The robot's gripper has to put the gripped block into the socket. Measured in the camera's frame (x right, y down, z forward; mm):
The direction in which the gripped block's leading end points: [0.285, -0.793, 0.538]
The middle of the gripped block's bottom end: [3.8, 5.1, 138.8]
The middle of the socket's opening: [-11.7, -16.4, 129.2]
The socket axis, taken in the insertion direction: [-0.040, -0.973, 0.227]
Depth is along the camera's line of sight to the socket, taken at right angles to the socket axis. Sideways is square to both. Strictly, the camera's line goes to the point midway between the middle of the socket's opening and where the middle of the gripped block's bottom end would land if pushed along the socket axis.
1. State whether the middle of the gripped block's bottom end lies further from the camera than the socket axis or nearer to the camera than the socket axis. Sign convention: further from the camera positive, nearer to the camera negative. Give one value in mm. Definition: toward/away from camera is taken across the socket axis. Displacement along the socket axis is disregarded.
14
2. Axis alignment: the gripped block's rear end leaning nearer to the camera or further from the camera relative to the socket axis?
nearer
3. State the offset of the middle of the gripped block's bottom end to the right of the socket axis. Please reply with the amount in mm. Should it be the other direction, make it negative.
15
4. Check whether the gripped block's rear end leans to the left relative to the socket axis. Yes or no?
yes
